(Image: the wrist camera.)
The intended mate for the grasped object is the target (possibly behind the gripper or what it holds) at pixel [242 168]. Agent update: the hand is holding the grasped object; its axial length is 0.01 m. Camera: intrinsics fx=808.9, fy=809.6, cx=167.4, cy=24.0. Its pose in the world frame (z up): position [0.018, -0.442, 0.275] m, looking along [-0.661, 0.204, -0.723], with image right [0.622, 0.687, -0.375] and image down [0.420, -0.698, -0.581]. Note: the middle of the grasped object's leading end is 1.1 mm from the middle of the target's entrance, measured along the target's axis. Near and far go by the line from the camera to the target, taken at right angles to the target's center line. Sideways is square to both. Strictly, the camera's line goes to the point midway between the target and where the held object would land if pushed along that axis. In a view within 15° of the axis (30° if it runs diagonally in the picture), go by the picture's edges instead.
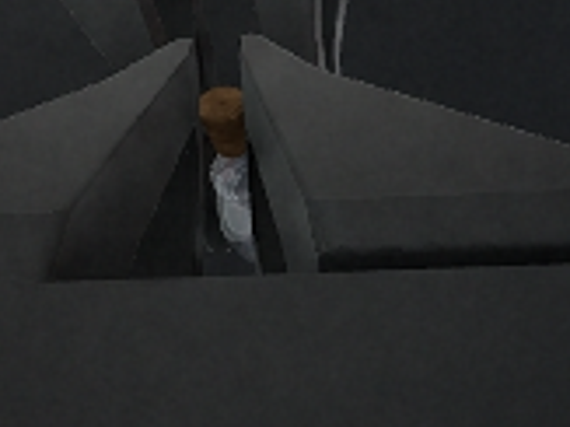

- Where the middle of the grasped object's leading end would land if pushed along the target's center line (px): [237, 151]
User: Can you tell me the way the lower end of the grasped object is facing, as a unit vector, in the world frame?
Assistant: [0.11, -0.22, -0.97]
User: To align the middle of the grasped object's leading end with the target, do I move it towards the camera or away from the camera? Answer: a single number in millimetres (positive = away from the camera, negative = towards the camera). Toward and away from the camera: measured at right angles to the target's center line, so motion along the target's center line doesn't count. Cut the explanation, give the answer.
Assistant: -2.9
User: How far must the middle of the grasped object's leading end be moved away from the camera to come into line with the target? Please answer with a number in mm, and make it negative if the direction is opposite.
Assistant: -2.9
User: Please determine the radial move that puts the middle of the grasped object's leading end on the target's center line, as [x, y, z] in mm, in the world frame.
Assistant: [2.6, -1.5, 0.0]
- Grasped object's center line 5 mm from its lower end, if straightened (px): [224, 132]
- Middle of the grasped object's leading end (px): [235, 148]
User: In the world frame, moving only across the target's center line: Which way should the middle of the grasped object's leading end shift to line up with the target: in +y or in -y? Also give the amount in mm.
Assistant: -y, 1.5 mm
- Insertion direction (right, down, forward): [0.38, 0.58, 0.72]
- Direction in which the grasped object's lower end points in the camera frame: [0.28, 0.76, 0.58]
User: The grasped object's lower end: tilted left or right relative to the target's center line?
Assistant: Left
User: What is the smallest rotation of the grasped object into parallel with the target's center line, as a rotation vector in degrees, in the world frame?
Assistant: [13, 6, 0]
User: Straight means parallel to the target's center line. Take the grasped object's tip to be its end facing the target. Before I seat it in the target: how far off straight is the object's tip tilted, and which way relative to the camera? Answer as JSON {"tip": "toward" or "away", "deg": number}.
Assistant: {"tip": "toward", "deg": 9.6}
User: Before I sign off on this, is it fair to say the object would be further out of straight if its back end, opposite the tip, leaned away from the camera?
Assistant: Yes
